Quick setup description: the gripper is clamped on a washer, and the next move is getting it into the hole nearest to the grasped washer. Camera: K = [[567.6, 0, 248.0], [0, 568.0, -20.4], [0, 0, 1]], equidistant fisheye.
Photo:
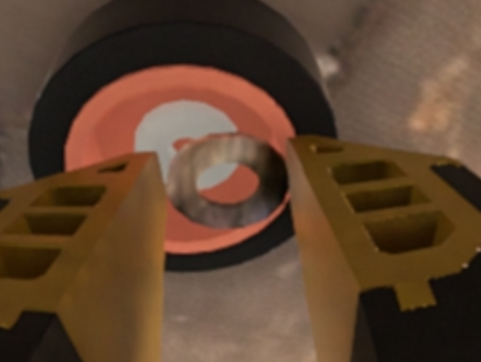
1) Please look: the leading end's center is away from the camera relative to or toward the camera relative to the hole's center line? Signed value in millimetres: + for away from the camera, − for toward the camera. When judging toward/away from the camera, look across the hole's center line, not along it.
0.7
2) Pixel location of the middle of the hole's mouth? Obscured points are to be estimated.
(182, 173)
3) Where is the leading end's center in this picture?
(227, 180)
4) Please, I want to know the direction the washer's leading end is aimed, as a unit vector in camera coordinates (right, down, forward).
[-0.04, -0.34, 0.94]
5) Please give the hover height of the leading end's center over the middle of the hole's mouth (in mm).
1.4 mm
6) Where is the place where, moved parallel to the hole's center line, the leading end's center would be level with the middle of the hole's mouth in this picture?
(227, 176)
